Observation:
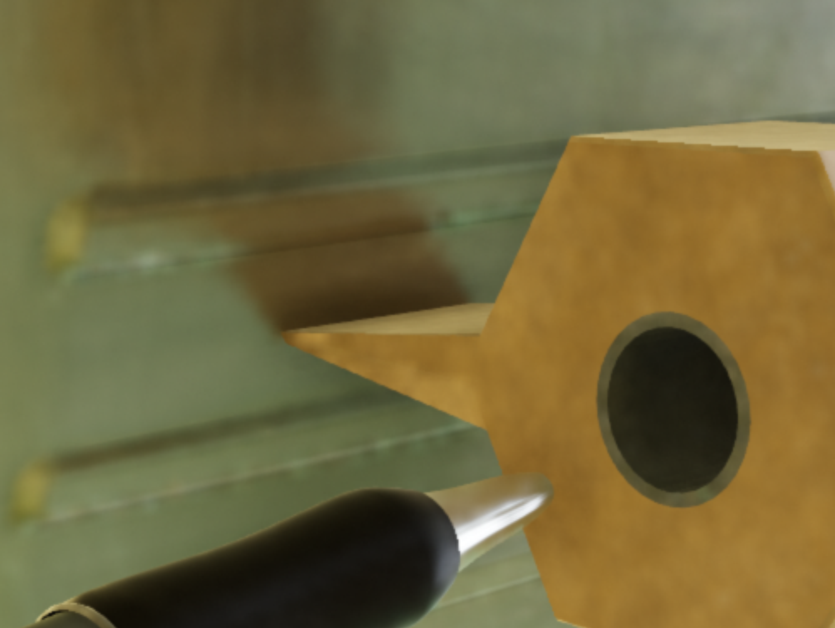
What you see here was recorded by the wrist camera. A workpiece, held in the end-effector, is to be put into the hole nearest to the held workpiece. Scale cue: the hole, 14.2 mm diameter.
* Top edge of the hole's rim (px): (651, 328)
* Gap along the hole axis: 16.8 mm
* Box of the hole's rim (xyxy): [607, 326, 738, 492]

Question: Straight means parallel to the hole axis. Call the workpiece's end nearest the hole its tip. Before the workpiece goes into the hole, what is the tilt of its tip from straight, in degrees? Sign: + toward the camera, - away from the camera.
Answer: -7°

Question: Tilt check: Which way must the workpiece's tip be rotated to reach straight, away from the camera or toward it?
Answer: The tip must be rotated 7° toward the camera.
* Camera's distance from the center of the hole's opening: 16.1 cm
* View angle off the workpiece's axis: 39°
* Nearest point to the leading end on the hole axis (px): (531, 440)
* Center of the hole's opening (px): (670, 410)
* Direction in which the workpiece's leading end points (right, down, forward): [0.66, -0.28, 0.70]
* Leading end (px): (540, 489)

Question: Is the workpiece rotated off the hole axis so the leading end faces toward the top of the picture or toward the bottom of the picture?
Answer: Up
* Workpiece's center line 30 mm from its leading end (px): (287, 599)
